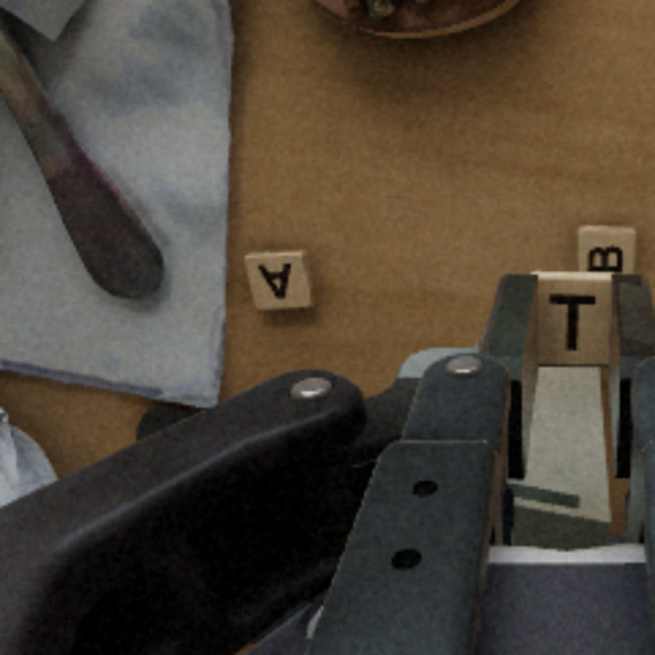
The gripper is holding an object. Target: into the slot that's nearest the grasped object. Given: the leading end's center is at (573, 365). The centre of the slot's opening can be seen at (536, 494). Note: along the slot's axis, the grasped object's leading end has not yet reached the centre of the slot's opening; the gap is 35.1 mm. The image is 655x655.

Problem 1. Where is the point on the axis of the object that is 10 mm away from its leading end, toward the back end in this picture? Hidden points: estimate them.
(573, 317)

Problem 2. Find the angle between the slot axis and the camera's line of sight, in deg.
58

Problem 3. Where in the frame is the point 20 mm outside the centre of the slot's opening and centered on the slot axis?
(555, 417)

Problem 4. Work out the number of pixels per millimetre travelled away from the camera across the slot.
2.4

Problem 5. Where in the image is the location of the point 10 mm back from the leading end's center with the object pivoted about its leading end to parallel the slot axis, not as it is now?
(584, 319)

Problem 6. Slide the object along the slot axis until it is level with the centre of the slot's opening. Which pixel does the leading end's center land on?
(537, 510)

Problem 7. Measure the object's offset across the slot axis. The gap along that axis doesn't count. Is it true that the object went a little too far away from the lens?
No

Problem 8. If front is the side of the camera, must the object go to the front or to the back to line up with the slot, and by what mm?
To the back, 6.2 mm.

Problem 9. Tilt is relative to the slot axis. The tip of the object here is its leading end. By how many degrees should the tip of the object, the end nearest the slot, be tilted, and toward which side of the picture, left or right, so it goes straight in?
12° to the left

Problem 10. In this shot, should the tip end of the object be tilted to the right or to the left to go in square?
It should be tilted to the left.

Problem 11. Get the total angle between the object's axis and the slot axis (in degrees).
12
